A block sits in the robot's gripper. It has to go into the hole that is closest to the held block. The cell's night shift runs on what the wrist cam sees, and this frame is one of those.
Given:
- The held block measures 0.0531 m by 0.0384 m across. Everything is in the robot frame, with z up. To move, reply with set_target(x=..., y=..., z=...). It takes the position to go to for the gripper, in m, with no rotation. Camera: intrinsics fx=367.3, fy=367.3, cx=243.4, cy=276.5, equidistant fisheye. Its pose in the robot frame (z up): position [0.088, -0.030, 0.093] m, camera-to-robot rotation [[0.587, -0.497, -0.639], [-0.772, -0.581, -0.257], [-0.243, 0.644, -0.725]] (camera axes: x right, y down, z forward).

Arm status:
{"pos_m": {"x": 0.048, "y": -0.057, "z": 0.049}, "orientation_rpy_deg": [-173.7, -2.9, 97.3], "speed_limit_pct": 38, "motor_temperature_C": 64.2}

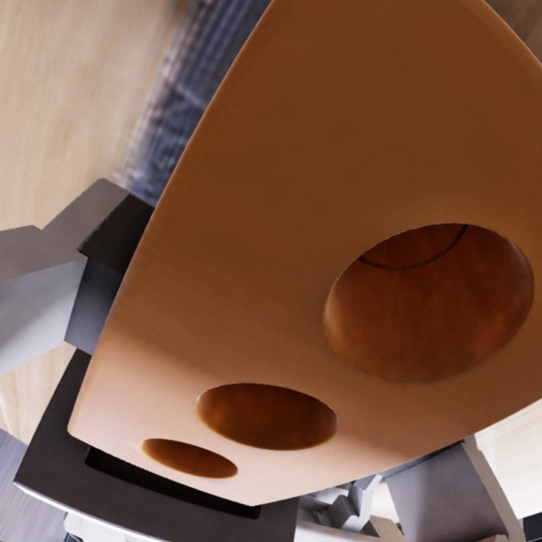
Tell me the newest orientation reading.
[-173.7, -2.9, 97.3]

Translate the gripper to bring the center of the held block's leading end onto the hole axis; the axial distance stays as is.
set_target(x=0.049, y=-0.064, z=0.049)
